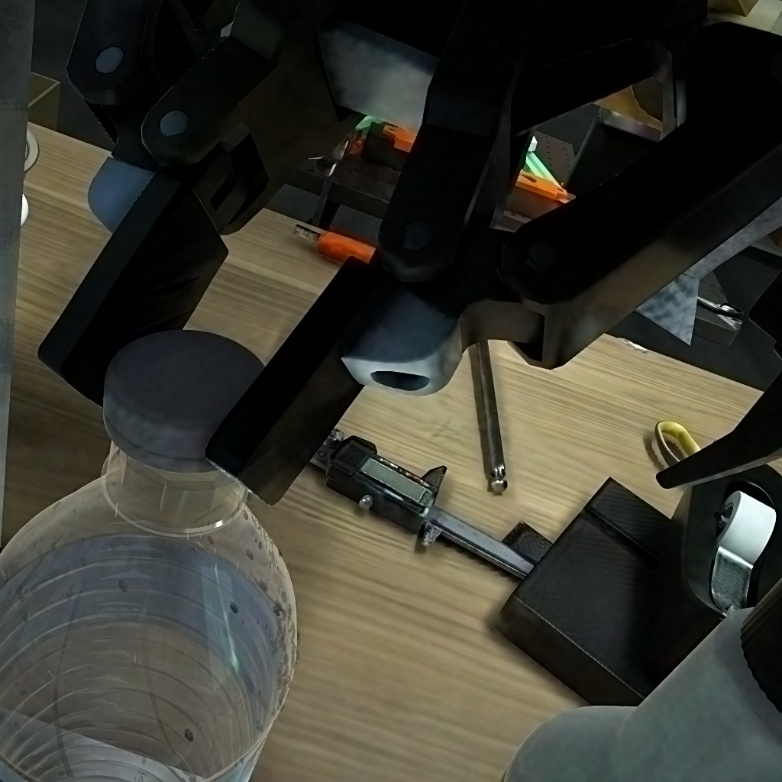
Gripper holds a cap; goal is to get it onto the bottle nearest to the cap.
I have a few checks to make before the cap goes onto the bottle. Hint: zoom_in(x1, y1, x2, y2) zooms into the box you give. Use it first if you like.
zoom_in(80, 300, 320, 540)
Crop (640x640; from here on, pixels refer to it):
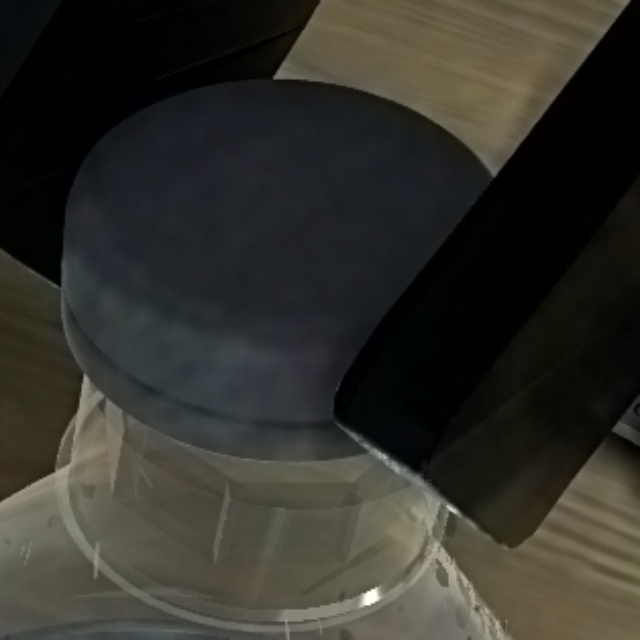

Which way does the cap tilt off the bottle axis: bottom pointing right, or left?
Right

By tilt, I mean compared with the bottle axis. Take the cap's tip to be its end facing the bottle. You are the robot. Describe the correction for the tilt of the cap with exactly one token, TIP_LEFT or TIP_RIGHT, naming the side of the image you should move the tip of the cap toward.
TIP_LEFT

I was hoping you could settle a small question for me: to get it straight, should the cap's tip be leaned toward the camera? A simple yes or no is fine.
Yes

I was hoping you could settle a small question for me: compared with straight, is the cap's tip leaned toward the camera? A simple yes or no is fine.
No

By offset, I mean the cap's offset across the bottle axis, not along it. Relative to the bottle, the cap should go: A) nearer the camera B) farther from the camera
B

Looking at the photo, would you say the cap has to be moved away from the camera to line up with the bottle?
Yes
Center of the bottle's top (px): (279, 389)
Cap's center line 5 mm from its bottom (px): (292, 253)
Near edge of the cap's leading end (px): (252, 465)
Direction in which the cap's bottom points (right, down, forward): [-0.22, 0.76, 0.61]
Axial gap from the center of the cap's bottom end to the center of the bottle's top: 7.5 mm
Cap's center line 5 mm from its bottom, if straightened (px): (301, 252)
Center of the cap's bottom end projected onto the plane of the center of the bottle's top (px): (266, 402)
